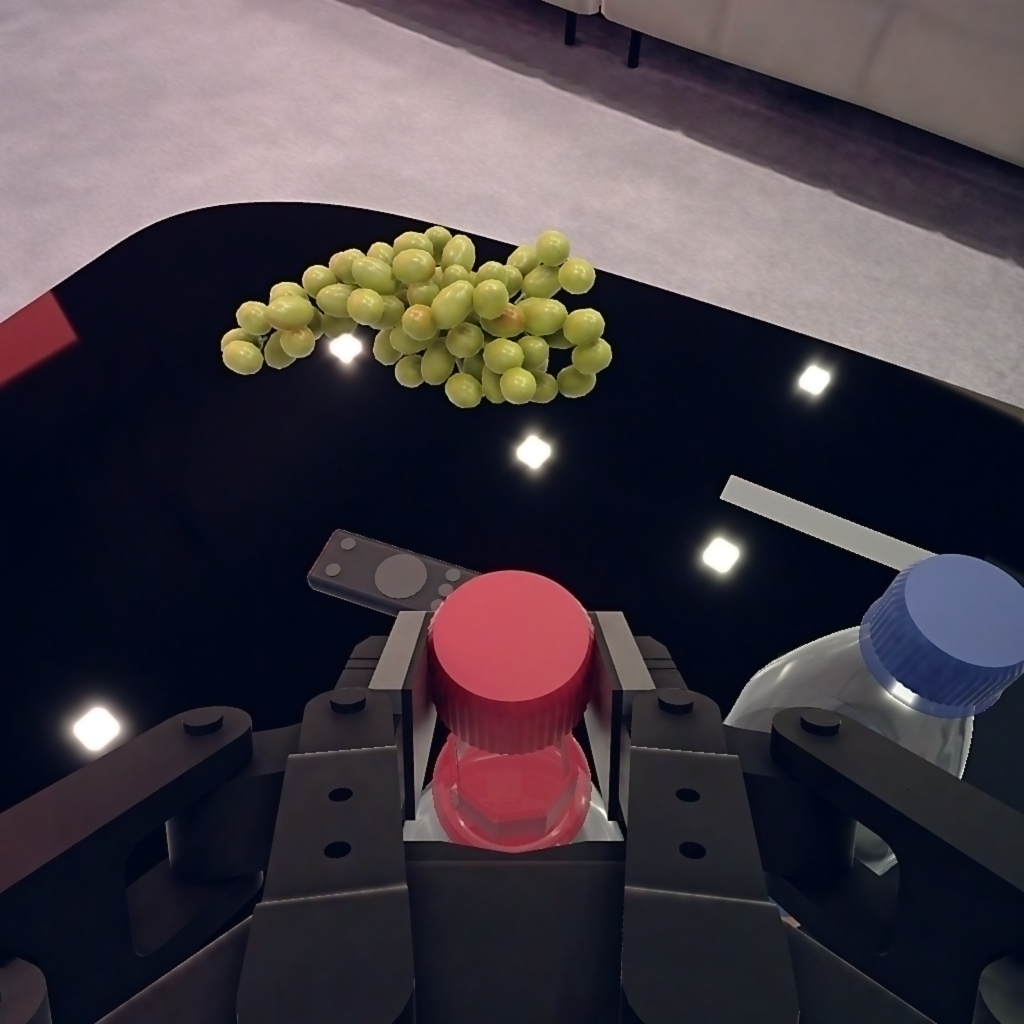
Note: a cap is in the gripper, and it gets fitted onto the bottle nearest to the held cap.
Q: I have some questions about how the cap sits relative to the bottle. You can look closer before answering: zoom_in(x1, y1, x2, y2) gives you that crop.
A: zoom_in(310, 510, 670, 870)
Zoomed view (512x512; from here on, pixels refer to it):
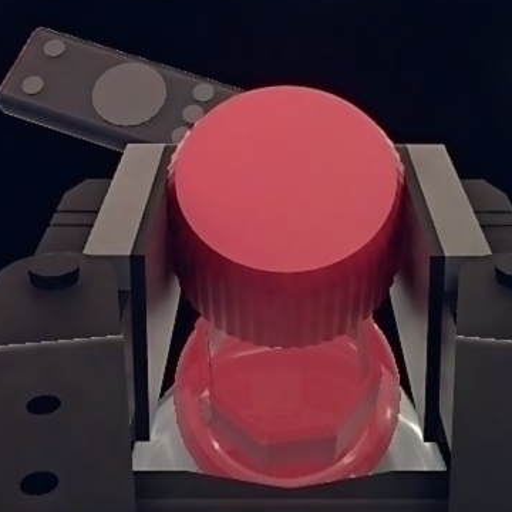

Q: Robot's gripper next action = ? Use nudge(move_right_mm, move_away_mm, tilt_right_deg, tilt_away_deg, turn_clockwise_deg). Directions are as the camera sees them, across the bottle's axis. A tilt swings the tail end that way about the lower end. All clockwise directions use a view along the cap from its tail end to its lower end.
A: nudge(0.3, -12.5, 0, -6, 0)
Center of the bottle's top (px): (287, 348)
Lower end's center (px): (285, 241)
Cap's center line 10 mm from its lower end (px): (285, 199)
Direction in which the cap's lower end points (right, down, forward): [0.00, 0.67, 0.74]
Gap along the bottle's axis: 5.4 mm
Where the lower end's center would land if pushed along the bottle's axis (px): (285, 258)
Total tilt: 6 deg
